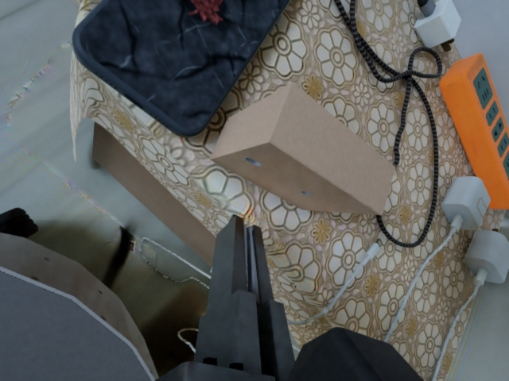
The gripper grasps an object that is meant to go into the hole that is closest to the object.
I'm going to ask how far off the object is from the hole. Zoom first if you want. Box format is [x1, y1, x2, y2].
[200, 150, 300, 250]
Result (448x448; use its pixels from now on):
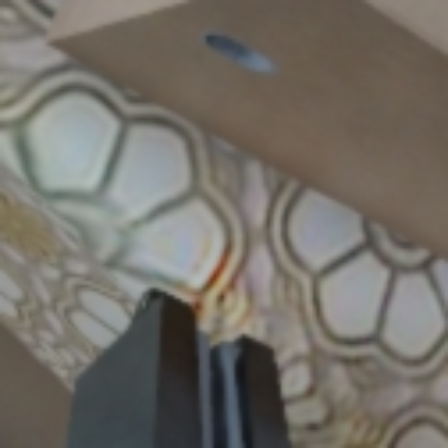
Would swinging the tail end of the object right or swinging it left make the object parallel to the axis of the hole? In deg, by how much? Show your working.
Leading end at (172,295)
10 mm back along its center line: (137,377)
If it were straight, that would be at (139,378)
The difference has a component of 1.9 px left
At about 8.88 px/mm, that's 1.9 / 8.88 = 0.2 mm
Its tail end leans asin(0.2 / 10) = 1° that way, so its leading end points right
Answer: Right, 1°
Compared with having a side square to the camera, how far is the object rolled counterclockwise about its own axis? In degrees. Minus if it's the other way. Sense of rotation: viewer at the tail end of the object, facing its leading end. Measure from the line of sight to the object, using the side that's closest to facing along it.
-27
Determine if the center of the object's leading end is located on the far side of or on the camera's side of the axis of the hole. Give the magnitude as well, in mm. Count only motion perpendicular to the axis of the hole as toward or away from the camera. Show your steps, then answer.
Leading end at (172,295), hole at (238,52)
Gap along the axis ≈ 28.3 mm
Pushed straight in, it lands at (259,75)
Its miss has a component of 13.4 px away from the camera
Scale that way ≈ 2.65 px/mm
Offset = 13.4 / 2.65 = 5.1 mm
Answer: Far side, 5.1 mm
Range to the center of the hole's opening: 14.5 cm
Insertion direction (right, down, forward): [0.35, -0.91, 0.23]
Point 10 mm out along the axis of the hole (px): (207,130)
